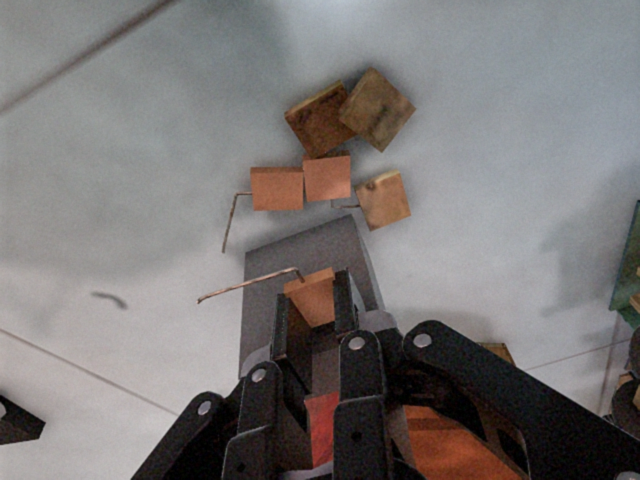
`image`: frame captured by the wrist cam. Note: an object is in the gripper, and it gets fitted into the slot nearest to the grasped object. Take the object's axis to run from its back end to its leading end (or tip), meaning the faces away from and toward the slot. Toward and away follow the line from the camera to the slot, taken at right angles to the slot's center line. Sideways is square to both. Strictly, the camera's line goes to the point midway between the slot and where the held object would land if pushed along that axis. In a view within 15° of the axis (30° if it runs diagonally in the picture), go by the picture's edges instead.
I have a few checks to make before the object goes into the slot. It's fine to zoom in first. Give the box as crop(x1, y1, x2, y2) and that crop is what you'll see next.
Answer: crop(250, 230, 390, 370)
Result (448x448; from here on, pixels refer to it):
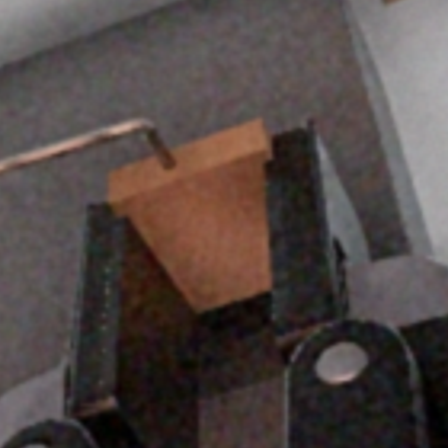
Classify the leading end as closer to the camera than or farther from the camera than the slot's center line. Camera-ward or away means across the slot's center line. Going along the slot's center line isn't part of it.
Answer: Farther
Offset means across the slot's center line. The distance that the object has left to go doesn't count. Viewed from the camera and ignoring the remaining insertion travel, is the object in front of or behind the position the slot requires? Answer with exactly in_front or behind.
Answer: behind
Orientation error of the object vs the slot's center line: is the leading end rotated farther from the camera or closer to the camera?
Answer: Closer
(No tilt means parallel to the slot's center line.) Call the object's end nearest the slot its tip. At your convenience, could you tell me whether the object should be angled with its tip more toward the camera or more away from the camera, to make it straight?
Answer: Away
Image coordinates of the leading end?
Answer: (258, 276)
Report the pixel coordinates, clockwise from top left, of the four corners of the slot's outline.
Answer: (185, 299), (348, 246), (361, 301), (190, 354)
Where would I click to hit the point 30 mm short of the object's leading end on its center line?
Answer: (166, 131)
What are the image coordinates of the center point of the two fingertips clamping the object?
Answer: (229, 217)
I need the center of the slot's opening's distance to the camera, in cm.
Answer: 16.3 cm
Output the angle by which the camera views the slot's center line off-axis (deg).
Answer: 36°
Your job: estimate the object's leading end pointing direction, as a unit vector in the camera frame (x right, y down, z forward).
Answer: [0.38, 0.71, 0.59]
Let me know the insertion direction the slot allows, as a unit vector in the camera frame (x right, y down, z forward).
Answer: [0.36, 0.66, 0.66]
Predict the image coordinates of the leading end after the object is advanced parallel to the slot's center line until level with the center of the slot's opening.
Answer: (266, 290)
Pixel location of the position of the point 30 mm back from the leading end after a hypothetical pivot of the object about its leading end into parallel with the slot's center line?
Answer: (173, 144)
